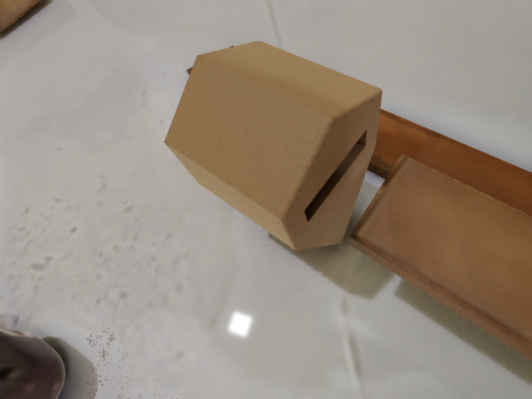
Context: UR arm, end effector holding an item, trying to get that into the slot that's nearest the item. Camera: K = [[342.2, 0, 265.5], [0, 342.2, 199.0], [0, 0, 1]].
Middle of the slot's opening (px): (337, 176)
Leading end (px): (373, 197)
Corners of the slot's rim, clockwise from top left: (366, 128), (365, 145), (307, 222), (304, 210)
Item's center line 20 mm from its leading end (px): (431, 229)
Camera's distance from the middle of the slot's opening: 11.5 cm
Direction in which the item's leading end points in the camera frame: [-0.77, -0.49, 0.40]
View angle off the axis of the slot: 73°
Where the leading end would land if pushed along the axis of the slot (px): (341, 180)
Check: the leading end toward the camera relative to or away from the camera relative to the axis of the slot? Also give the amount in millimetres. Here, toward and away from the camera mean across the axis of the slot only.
6.6 mm away
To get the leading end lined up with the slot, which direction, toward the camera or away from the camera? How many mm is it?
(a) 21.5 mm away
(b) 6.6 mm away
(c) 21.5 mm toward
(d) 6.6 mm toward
d
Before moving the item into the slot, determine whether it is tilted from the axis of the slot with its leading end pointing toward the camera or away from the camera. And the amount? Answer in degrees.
1° toward
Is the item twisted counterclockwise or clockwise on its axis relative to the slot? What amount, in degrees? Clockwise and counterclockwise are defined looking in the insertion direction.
0°
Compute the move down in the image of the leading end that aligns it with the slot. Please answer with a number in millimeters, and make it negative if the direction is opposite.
-0.6
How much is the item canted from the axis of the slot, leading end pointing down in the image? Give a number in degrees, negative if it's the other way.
0
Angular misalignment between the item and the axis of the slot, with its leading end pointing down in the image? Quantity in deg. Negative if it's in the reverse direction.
0
